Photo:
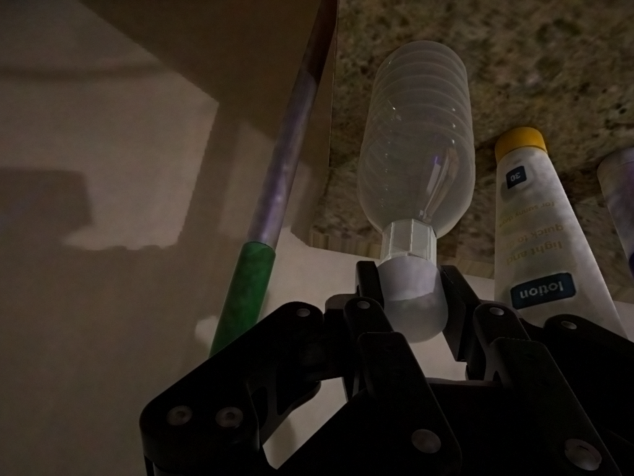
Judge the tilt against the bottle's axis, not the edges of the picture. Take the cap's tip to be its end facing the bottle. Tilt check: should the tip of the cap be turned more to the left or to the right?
right
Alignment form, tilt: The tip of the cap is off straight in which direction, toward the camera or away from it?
The tip is off straight by 10° away from the camera.
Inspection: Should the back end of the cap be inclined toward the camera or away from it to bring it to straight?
The back end should be inclined 10° away from the camera.
